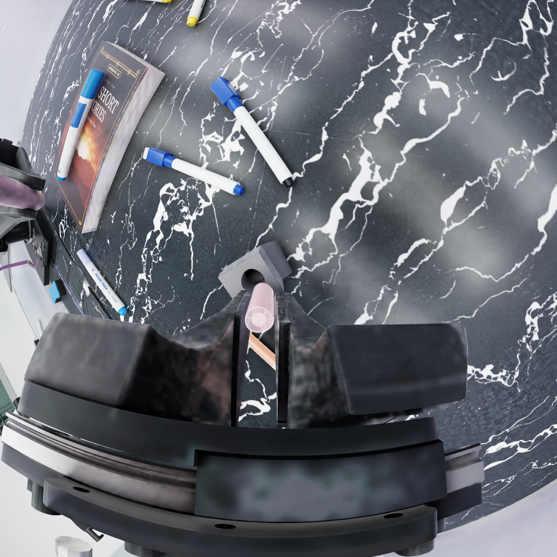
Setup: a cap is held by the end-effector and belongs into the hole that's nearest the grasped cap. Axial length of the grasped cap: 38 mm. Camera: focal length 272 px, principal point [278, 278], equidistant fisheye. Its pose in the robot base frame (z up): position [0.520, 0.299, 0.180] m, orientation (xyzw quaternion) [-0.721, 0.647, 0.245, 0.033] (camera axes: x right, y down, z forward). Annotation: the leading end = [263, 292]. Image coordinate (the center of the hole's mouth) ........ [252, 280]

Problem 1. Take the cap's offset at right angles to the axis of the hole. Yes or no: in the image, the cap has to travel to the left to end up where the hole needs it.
Yes

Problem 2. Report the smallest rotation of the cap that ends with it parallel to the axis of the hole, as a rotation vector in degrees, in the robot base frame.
[1, 0, 0]

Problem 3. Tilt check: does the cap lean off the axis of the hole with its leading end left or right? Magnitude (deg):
right, 1°

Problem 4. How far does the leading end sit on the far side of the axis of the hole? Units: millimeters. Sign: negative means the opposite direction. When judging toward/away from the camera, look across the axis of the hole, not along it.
5

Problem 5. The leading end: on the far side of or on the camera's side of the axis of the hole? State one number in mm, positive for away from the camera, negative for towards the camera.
5

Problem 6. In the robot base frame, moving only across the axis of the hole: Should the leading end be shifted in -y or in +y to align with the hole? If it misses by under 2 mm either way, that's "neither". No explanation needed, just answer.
+y

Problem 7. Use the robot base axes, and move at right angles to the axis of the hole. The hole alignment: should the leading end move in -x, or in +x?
+x

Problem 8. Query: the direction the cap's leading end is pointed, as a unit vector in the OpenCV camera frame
[-0.01, -0.26, 0.97]

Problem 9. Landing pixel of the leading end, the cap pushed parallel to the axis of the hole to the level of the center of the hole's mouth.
[263, 291]

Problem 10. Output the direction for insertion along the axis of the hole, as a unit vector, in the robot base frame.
[-0.06, 0.41, -0.91]

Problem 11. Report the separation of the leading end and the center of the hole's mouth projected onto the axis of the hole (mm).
3 mm
